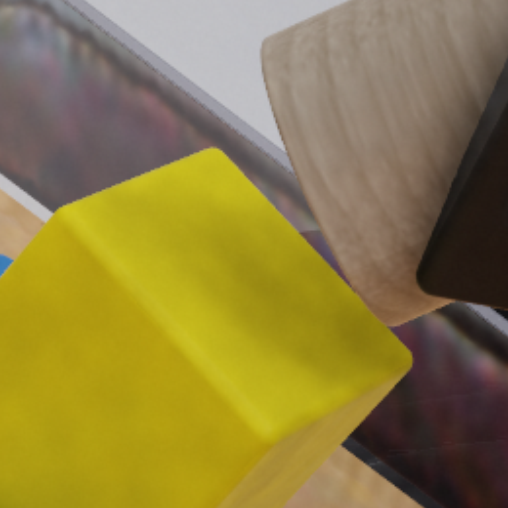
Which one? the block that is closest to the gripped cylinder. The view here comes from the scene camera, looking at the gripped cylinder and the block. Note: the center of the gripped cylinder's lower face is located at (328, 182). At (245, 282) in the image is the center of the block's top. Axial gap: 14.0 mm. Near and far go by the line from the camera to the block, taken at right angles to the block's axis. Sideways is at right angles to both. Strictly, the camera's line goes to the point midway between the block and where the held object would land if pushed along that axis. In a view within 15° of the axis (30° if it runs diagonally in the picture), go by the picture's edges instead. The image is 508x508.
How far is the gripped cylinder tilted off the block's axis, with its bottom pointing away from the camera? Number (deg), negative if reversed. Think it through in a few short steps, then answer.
If it were straight, the gripped cylinder would be seen about 64° from end-on
It's seen about 80° from end-on
Its top leans 80 - 64 = 16° further from the camera, so its bottom points nearer to the camera
So: -16

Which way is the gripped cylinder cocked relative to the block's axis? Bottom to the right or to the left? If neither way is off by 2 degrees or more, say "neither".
left
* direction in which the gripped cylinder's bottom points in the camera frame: [-0.89, 0.41, 0.22]
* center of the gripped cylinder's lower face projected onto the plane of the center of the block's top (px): (244, 277)
